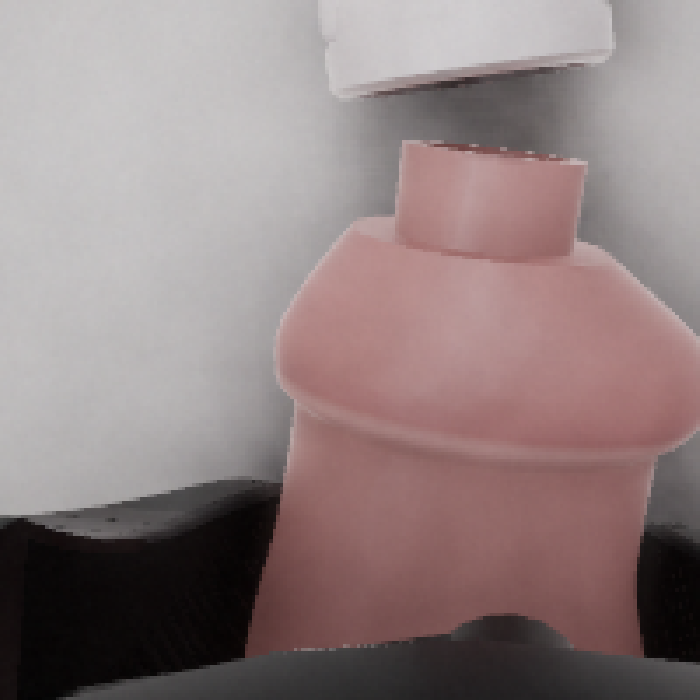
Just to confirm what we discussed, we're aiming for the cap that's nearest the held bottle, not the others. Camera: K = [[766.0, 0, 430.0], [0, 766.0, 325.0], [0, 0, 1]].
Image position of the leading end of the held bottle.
(494, 151)

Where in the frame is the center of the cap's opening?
(471, 80)

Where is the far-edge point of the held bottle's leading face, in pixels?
(493, 147)

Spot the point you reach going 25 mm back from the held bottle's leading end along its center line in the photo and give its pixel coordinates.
(464, 379)

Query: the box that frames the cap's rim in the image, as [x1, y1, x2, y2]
[354, 62, 592, 97]

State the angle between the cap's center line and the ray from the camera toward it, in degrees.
88

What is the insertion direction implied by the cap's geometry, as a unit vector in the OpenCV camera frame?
[-0.14, -0.95, -0.27]

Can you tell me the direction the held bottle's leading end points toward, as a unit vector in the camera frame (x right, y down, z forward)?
[0.11, -0.96, -0.27]

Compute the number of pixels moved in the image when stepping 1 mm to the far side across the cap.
0.3

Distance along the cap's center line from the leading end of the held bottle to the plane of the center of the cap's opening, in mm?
7.2 mm

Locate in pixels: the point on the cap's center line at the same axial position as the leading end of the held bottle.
(479, 152)

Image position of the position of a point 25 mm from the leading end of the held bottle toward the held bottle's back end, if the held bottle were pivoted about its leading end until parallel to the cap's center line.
(520, 379)

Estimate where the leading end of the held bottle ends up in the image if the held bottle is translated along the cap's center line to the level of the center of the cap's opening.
(486, 78)

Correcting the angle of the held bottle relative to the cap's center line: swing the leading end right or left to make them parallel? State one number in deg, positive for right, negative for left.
-14

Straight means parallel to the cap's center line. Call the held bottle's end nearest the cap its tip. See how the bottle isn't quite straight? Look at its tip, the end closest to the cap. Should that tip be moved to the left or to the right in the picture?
Left
